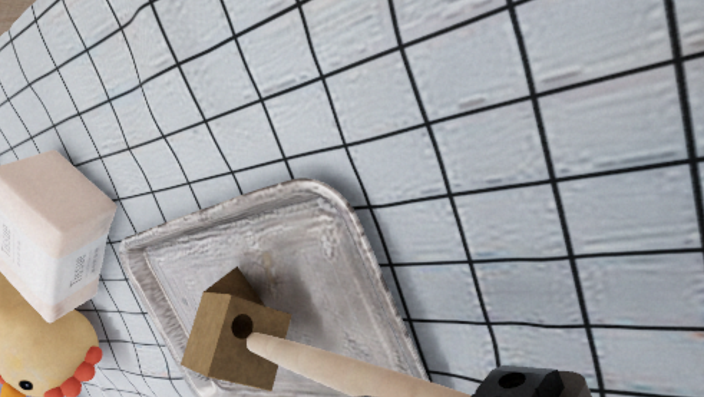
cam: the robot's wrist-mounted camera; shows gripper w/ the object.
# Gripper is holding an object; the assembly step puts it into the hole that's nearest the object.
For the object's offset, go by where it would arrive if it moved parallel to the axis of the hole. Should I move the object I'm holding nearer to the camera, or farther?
I should move it nearer.

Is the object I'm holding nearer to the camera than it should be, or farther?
It's farther than it should be.

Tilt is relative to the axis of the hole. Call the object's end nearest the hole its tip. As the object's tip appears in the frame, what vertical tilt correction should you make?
Tip tilted down

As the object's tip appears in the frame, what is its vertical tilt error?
Tip tilted up

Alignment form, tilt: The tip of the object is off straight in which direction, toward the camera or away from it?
The tip is off straight by 6° away from the camera.

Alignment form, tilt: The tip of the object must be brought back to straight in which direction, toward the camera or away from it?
The tip must be brought back 6° toward the camera.
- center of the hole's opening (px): (242, 326)
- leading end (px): (255, 342)
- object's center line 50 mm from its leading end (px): (291, 355)
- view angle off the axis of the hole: 28 deg
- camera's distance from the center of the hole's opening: 31.2 cm
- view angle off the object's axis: 23 deg
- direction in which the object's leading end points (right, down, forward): [-0.44, 0.09, 0.89]
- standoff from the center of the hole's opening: 14.0 mm
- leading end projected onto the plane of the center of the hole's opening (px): (244, 339)
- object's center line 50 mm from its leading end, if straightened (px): (301, 354)
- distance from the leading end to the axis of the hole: 8.0 mm
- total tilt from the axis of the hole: 7 deg
